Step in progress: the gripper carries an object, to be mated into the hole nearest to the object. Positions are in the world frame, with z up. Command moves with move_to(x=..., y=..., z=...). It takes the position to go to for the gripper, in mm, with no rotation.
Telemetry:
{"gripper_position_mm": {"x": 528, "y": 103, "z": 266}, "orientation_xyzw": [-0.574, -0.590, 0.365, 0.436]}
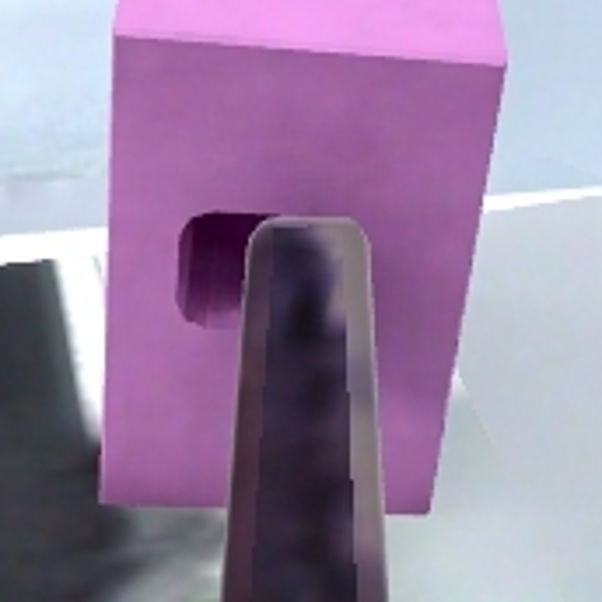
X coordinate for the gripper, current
528
